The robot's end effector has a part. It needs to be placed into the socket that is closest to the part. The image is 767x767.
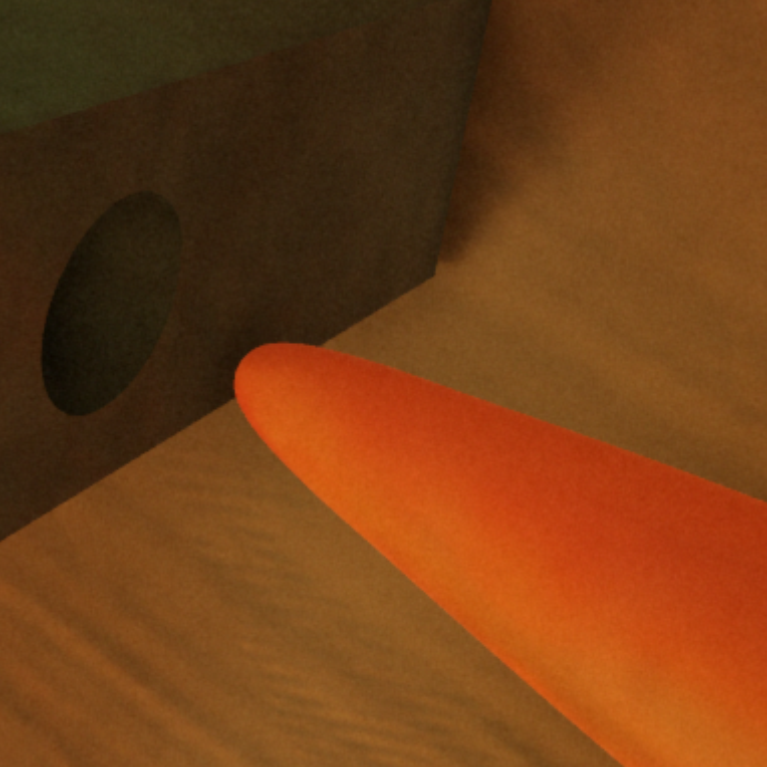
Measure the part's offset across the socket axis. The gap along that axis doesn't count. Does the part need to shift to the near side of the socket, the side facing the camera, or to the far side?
near
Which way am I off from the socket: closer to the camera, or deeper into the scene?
Deeper into the scene.
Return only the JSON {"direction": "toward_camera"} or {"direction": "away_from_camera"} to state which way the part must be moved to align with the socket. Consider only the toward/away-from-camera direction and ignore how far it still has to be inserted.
{"direction": "toward_camera"}
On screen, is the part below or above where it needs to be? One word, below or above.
below
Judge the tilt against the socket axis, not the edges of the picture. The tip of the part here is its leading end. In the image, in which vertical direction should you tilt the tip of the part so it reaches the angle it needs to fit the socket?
Down
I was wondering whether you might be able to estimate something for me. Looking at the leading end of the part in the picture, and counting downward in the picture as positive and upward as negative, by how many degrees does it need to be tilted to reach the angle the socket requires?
+8°
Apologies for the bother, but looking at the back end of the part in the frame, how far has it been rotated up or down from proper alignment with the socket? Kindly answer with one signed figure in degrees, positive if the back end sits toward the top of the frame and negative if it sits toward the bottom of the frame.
-8°
